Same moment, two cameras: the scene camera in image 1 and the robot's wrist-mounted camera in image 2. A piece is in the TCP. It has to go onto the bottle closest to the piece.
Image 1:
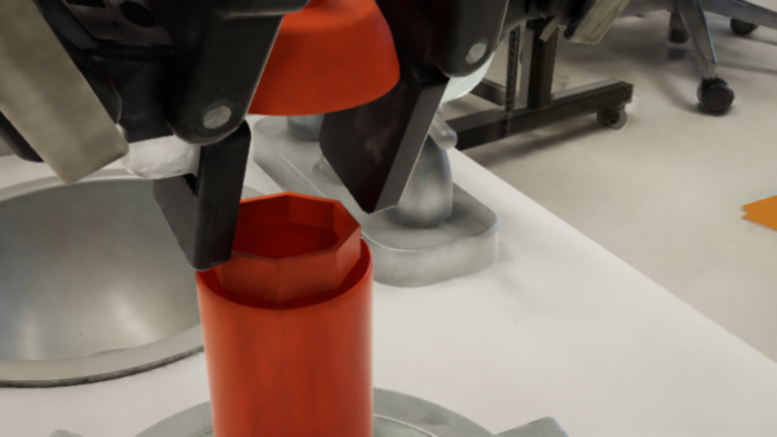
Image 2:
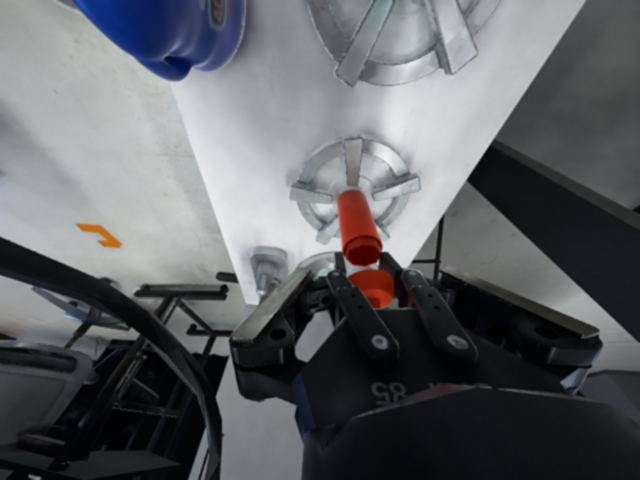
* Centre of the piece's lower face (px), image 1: [297, 78]
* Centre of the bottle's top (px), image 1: [282, 225]
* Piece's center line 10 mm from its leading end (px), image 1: [294, 21]
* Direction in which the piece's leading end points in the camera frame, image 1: [0.01, 0.88, 0.48]
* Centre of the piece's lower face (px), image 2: [367, 284]
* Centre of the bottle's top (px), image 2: [363, 256]
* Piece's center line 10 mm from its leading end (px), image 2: [369, 297]
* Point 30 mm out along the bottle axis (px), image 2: [368, 287]
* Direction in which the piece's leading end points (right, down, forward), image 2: [0.02, -0.70, 0.72]
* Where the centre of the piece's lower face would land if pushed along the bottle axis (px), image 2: [362, 252]
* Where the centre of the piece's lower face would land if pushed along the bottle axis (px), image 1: [302, 233]
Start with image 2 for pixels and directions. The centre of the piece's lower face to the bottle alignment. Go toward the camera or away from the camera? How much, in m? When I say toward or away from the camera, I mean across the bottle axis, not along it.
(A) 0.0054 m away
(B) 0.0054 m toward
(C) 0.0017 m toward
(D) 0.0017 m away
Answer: A
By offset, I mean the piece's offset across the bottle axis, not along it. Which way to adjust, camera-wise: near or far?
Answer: Far.
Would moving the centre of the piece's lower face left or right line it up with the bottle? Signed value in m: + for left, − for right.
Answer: -0.0003
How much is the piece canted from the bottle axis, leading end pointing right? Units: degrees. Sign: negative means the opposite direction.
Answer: -1
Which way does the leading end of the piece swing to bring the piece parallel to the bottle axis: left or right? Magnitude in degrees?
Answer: Right, 1°
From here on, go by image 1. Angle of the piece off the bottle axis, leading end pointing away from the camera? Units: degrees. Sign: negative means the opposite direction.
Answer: 1
